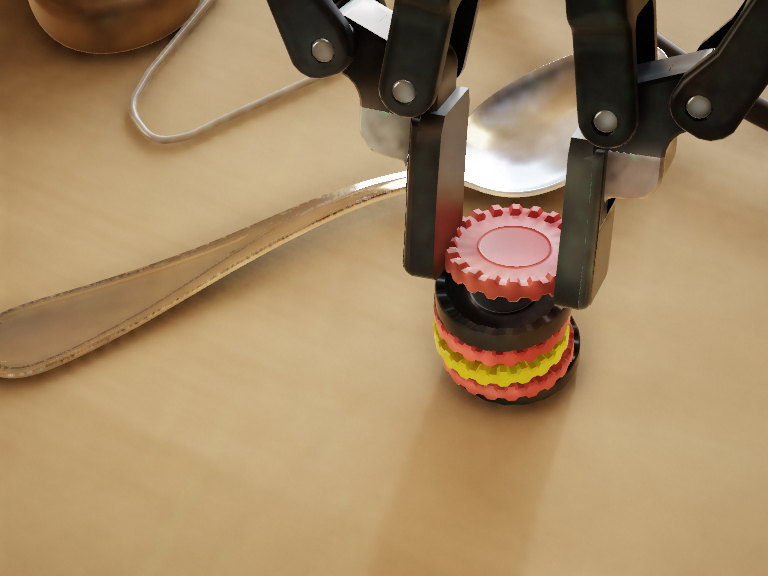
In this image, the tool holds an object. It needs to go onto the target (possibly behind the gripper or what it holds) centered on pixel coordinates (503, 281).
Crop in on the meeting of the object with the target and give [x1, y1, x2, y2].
[370, 170, 630, 430]
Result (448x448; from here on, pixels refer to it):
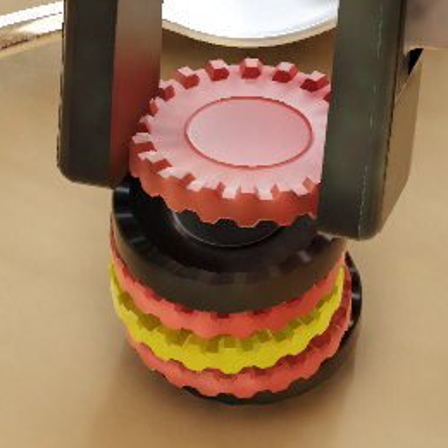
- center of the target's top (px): [230, 192]
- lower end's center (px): [248, 157]
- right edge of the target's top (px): [352, 188]
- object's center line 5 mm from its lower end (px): [249, 125]
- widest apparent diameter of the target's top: 240 px
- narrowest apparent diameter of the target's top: 181 px
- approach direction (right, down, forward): [0.08, 0.64, 0.76]
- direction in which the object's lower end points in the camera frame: [0.01, 0.81, 0.58]
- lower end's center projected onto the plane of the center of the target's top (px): [249, 199]
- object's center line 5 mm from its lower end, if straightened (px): [247, 131]
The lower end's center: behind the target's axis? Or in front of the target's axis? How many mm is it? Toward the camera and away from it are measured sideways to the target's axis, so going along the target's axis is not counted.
in front, 1.4 mm
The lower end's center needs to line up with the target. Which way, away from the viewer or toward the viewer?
away
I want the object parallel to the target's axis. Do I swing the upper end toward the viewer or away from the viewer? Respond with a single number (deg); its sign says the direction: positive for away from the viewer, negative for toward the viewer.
-14
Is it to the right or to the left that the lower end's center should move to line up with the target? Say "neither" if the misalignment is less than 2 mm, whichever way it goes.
left
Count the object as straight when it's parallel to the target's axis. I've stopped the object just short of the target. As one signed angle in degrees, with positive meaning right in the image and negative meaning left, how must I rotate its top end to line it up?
-3°
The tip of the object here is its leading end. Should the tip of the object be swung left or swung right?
It should be swung right.
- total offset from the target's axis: 2.8 mm
